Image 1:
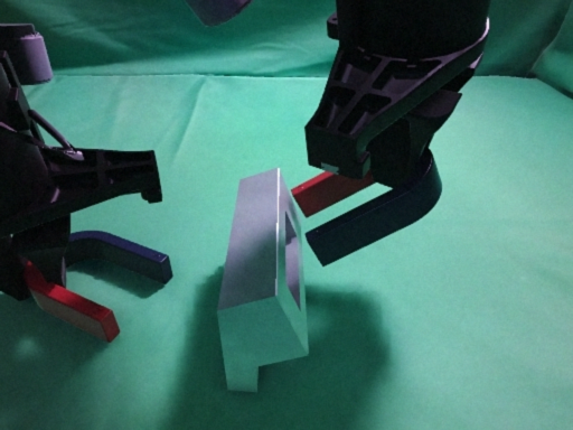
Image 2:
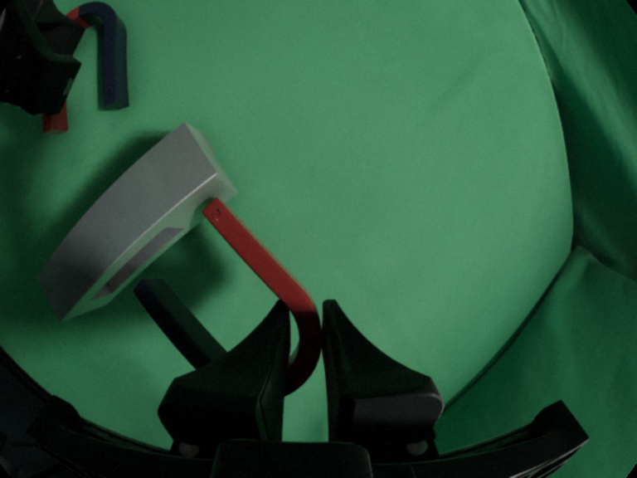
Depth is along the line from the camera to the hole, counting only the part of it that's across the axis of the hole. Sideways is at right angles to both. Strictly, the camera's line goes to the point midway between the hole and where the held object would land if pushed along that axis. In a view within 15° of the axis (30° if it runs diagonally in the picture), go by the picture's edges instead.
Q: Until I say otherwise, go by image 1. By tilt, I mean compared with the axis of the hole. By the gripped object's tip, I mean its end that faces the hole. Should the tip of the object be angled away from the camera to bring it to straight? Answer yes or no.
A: yes
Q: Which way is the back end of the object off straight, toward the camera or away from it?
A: Away from the camera, by 1.5°.
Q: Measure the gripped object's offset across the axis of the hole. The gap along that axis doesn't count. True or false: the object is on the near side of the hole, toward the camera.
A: False
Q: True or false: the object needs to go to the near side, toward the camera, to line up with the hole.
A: True
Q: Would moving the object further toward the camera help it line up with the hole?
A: Yes
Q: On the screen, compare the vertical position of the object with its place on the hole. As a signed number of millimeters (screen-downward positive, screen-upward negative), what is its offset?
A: -14.8 mm
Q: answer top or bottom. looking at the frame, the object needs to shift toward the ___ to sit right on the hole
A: bottom
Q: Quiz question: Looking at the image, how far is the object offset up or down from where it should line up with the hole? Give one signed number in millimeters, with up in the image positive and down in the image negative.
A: +14.8 mm
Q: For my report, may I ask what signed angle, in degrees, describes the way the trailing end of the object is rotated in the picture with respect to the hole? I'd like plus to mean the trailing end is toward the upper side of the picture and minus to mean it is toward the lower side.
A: +10.7°
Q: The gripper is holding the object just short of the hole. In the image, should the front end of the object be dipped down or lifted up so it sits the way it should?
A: up
